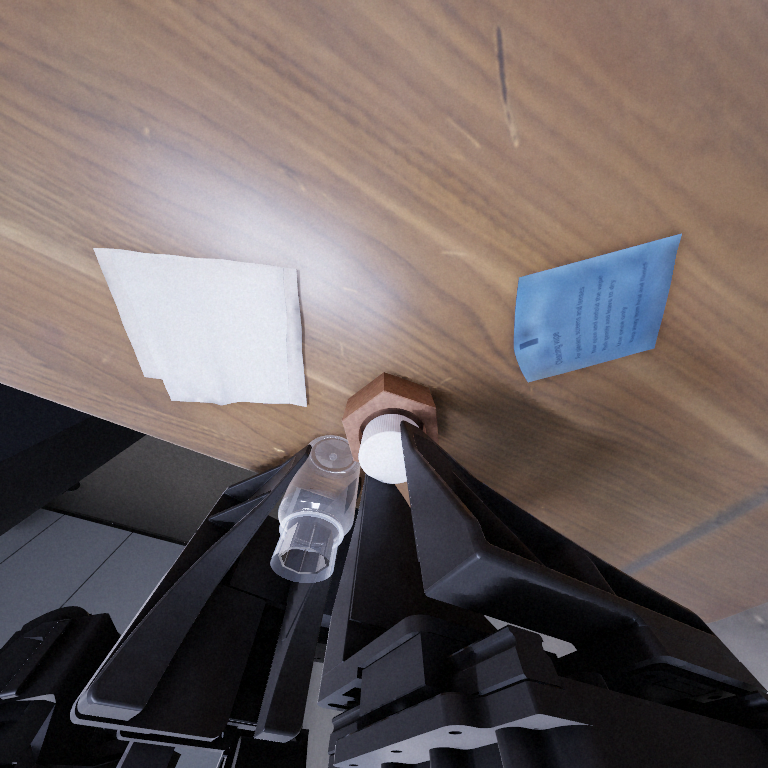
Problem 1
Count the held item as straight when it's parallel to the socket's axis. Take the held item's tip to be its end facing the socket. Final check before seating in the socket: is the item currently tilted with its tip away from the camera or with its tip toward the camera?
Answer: It is tilted with its tip 2° away from the camera.
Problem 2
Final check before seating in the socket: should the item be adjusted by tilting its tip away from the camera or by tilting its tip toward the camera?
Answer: It should be adjusted by tilting its tip 2° toward the camera.
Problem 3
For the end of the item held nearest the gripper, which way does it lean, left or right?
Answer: left
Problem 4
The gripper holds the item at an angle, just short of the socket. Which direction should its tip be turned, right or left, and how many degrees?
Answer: Left, 3 degrees
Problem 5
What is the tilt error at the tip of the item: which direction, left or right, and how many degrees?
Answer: Right, 3°
